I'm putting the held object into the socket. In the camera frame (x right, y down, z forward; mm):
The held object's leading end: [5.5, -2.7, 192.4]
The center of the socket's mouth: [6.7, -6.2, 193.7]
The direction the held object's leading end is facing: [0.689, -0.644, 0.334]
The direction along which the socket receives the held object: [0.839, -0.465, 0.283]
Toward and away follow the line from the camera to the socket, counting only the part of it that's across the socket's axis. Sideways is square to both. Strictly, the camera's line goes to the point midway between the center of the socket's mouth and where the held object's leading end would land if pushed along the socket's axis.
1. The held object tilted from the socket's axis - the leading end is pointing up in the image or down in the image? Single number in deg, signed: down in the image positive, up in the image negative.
-13
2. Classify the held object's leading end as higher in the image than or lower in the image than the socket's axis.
Lower
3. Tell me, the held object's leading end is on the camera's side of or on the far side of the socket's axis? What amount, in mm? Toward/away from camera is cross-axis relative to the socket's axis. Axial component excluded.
0.5 mm to the camera's side
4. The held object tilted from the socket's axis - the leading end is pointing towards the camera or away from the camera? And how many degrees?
4 deg away
